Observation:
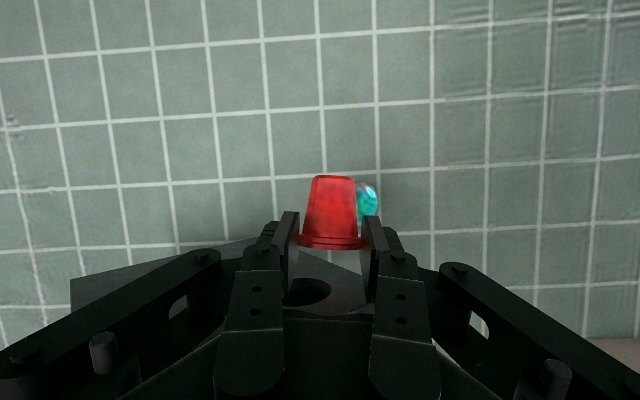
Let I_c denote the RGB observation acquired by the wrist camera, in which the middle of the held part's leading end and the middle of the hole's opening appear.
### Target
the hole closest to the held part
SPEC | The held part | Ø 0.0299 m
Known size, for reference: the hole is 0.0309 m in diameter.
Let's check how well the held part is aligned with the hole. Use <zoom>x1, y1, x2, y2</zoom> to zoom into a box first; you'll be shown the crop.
<zoom>250, 150, 450, 350</zoom>
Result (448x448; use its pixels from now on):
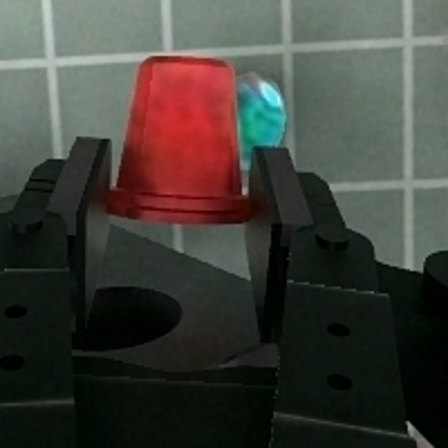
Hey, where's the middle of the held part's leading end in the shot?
(177, 214)
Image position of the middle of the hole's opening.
(108, 315)
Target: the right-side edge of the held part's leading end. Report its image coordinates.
(250, 218)
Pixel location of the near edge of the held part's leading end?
(184, 224)
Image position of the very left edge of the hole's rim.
(34, 321)
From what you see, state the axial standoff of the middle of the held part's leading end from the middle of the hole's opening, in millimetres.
21.3 mm
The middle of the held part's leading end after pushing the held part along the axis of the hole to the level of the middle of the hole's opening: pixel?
(183, 313)
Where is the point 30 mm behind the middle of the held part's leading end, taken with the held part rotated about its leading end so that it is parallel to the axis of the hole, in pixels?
(169, 67)
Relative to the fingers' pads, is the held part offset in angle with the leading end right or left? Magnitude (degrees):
left, 1 deg
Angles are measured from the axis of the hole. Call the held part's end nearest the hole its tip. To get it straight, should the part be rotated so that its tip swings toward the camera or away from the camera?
Away from the camera
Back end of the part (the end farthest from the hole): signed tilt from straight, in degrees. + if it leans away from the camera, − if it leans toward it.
11°
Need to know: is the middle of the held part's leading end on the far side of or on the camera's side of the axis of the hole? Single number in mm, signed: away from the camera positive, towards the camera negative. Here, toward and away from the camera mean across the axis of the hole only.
-1.3
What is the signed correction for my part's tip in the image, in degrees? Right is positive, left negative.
7°
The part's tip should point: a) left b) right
b
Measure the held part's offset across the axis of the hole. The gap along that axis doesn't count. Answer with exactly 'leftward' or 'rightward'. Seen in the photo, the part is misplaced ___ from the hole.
rightward
